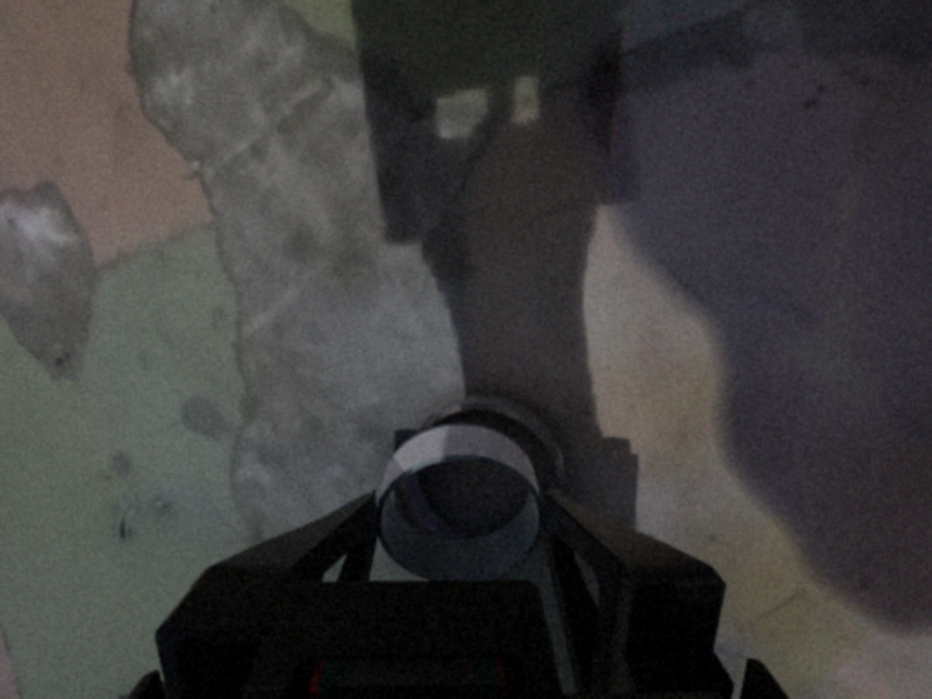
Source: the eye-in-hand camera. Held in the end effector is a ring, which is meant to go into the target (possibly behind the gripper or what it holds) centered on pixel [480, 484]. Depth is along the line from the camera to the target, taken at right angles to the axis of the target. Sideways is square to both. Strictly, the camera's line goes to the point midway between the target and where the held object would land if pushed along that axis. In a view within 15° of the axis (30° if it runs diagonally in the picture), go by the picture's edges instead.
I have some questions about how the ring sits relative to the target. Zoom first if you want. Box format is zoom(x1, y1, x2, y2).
zoom(270, 320, 590, 640)
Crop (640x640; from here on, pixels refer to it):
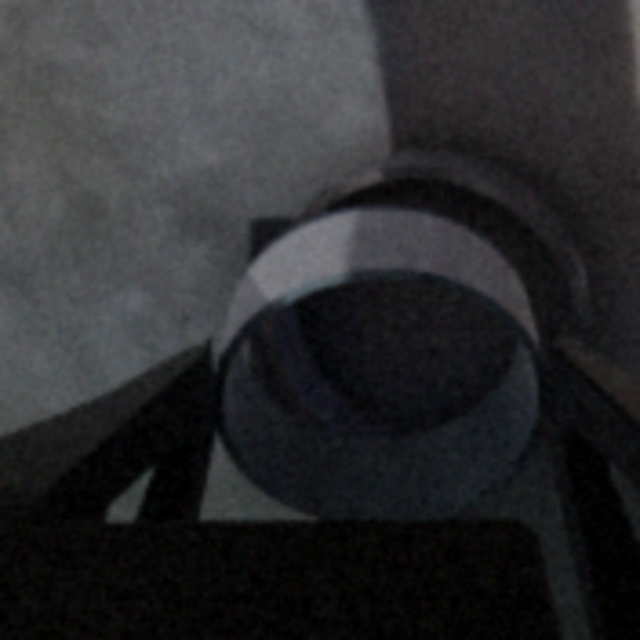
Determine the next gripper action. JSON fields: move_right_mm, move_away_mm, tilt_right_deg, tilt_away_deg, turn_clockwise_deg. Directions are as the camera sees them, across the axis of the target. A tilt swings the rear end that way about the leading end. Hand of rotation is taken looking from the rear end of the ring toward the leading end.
{"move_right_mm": 7.7, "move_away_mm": 3.7, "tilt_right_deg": -16, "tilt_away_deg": -11, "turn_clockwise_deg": 0}
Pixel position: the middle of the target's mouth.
[421, 328]
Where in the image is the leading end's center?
[380, 332]
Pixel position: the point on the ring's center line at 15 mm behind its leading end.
[381, 388]
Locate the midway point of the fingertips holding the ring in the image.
[380, 371]
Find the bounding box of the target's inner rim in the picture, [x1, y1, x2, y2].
[273, 179, 578, 473]
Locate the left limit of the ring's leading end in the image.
[232, 298]
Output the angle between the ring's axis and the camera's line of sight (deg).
40.6
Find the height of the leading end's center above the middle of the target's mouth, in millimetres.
16.6
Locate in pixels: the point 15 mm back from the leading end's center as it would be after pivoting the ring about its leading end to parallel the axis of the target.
[364, 367]
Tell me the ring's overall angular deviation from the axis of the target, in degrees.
19.8
